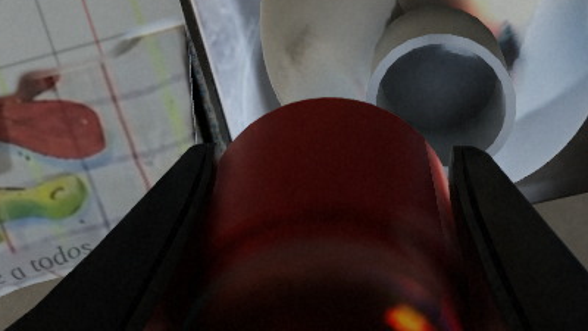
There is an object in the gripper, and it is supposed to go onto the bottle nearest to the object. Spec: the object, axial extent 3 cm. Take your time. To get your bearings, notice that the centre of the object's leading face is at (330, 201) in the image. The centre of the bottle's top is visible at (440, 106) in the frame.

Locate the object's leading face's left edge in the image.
(210, 197)
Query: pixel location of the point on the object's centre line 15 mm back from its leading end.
(327, 288)
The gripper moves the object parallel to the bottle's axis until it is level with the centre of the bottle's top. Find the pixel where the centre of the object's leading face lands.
(348, 111)
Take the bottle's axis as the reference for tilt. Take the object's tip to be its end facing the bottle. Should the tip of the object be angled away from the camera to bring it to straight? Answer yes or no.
yes
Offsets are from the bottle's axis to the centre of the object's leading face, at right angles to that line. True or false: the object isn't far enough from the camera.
False
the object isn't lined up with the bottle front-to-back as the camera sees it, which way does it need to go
forward, toward the camera
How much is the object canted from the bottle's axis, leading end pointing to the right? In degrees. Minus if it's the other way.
-5
